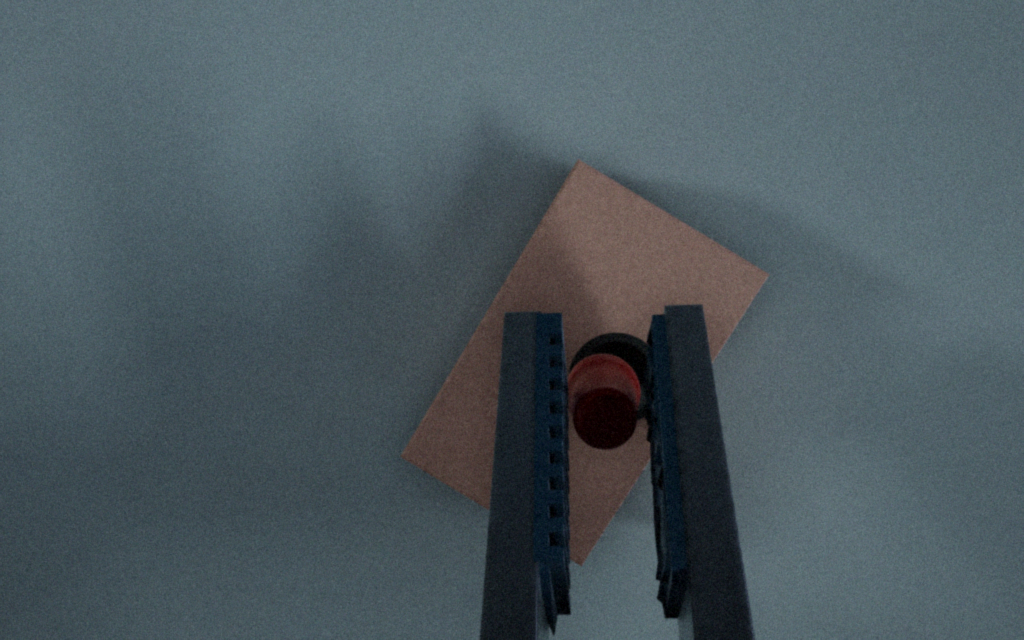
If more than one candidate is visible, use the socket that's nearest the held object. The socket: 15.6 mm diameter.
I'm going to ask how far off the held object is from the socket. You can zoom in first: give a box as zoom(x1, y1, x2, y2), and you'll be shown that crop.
zoom(490, 280, 710, 500)
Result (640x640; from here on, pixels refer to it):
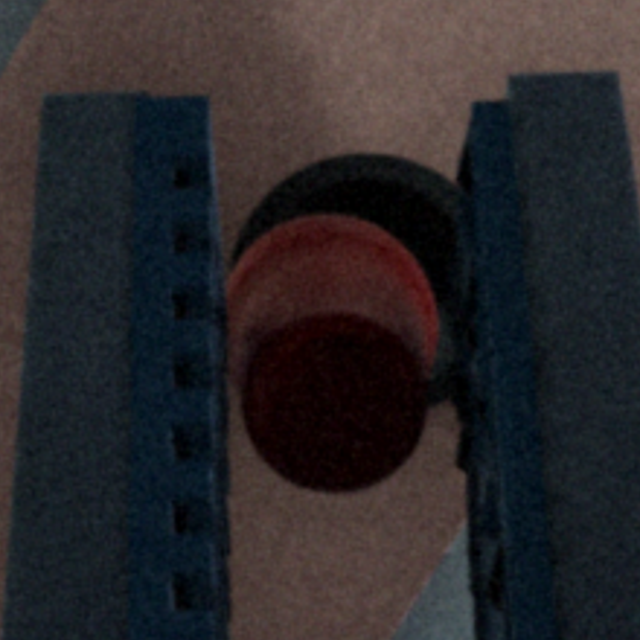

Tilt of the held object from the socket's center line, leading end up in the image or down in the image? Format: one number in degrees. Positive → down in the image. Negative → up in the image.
2
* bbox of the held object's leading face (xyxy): [221, 213, 434, 424]
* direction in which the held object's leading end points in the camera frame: [0.09, -0.07, 0.99]

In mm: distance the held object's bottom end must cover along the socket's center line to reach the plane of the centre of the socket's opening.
Hard to tell from nearly end-on: probably 0 to 13 mm. A look from the side would settle it.
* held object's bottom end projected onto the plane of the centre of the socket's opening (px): [324, 297]
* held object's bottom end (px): [327, 318]
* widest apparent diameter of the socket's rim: 225 px
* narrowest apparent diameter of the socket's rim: 219 px

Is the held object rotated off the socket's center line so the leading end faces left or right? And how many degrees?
right, 1°
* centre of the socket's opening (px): [366, 289]

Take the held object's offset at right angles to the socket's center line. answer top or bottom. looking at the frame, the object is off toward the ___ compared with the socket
bottom

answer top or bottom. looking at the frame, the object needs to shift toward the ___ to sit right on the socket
top
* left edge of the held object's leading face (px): [221, 317]
